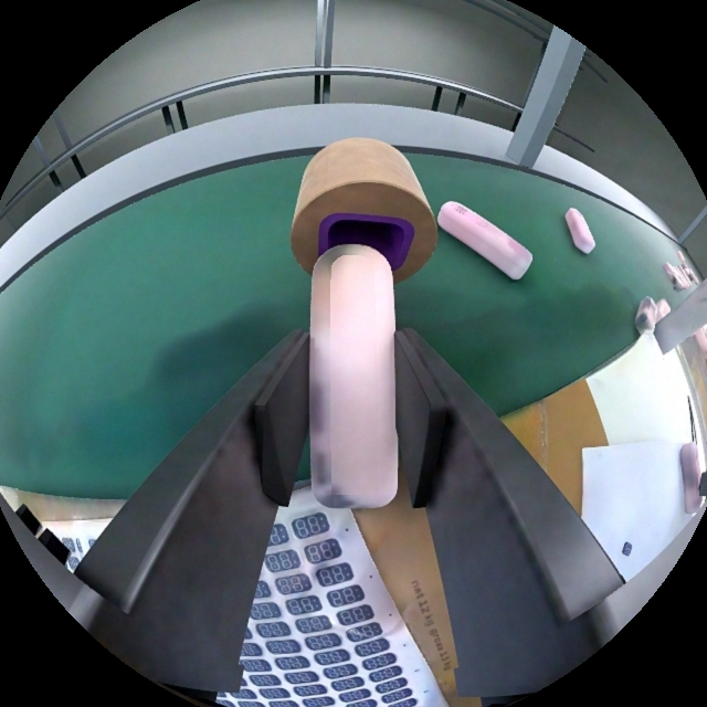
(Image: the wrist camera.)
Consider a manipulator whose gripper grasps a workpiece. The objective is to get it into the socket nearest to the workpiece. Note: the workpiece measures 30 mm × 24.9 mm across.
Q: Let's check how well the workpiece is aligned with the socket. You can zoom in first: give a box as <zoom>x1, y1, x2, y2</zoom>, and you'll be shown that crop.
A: <zoom>190, 180, 570, 560</zoom>
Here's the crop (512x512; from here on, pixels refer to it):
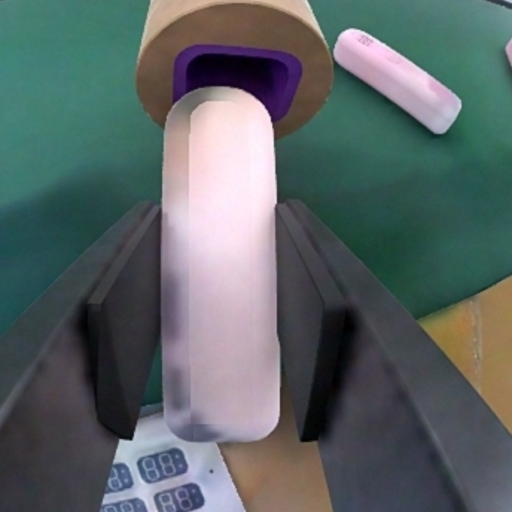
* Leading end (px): (218, 99)
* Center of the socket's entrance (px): (235, 88)
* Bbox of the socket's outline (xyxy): [184, 53, 289, 117]
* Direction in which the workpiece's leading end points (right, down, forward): [-0.01, -0.99, 0.15]
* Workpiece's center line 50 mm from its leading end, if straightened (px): (224, 253)
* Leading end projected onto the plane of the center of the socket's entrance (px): (217, 93)

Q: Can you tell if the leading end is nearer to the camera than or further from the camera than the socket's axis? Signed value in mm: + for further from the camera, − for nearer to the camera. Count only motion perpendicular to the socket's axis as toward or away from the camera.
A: 1.6

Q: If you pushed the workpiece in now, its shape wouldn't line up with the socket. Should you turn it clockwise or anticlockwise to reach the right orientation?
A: Turn it clockwise.

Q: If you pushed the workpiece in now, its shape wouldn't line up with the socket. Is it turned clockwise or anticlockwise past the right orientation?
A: It's turned anticlockwise past it.

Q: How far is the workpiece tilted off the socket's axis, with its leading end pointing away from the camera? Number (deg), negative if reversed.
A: -16

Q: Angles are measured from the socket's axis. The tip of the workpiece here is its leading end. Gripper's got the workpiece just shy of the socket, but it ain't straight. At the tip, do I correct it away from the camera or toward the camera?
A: Away

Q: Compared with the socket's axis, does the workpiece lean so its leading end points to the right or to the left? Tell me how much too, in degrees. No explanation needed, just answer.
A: Right, 2 degrees
